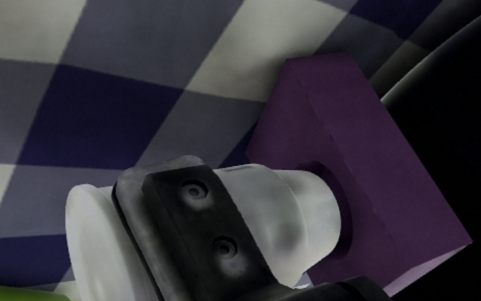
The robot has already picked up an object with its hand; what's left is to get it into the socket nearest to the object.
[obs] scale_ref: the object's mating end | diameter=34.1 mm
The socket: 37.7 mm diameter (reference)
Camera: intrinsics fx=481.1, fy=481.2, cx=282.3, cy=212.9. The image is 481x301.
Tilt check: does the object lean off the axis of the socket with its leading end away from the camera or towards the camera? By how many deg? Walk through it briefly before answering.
If it were straight, the object would be seen about 58° from end-on
It's seen about 50° from end-on
Its tail end leans 58 - 50 = 8° towards the camera, so its leading end points away from the camera
Answer: Away, 8°
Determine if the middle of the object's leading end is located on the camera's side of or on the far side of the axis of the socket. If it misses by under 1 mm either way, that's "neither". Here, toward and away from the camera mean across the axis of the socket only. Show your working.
Leading end at (312, 213), socket at (318, 212)
Gap along the axis ≈ 8.6 mm
Pushed straight in, it lands at (333, 206)
Its miss has a component of 16.4 px towards the camera
Scale that way ≈ 1.61 px/mm
Offset = 16.4 / 1.61 = 10.2 mm
Answer: Camera's side
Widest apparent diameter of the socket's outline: 107 px
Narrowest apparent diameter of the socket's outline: 58 px
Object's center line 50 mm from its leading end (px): (174, 255)
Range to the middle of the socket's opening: 17.1 cm
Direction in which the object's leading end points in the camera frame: [0.77, -0.23, 0.60]
